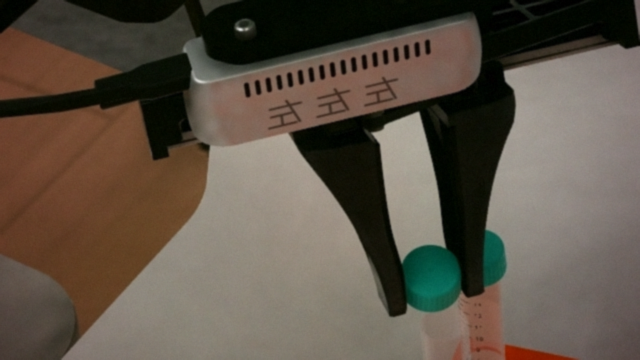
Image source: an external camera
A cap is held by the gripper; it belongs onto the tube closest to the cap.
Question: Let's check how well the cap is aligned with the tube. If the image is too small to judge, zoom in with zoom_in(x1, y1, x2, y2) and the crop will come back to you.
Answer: zoom_in(350, 180, 530, 360)
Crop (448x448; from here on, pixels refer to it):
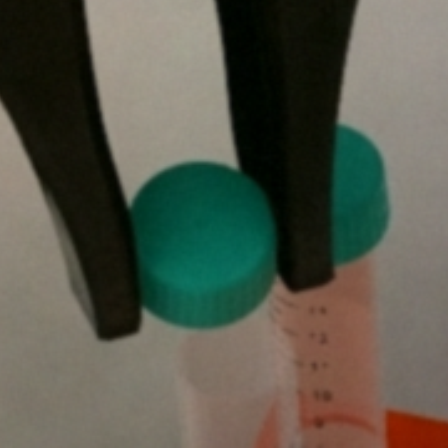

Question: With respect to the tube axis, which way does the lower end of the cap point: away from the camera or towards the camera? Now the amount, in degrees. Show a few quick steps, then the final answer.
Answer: Lower end at (199, 260)
10 mm back along its center line: (201, 226)
If it were straight, that would be at (195, 209)
The difference has a component of 14.9 px towards the camera
At about 5.32 px/mm, that's 14.9 / 5.32 = 2.8 mm
Its top leans asin(2.8 / 10) = 16° that way, so its lower end points away from the camera
Answer: away, 16 degrees

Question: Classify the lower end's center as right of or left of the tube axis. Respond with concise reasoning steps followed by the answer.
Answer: Lower end at (199, 260), tube at (233, 358)
Gap along the axis ≈ 24.7 mm
Pushed straight on, it lands at (210, 382)
Its miss has a component of 25.1 px left
Scale that way ≈ 7.15 px/mm
Offset = 25.1 / 7.15 = 3.5 mm
Answer: left

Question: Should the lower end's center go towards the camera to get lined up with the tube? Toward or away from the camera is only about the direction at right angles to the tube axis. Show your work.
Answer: Lower end at (199, 260), tube at (233, 358)
Gap along the axis ≈ 24.7 mm
Pushed straight on, it lands at (210, 382)
Its miss has a component of 23.0 px towards the camera
Scale that way ≈ 5.28 px/mm
Offset = 23.0 / 5.28 = 4.4 mm
Answer: no

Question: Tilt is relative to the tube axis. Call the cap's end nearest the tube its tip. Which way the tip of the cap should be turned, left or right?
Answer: It should be turned to the right.

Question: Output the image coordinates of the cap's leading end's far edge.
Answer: (195, 192)

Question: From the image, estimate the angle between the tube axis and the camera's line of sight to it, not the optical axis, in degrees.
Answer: 43 degrees
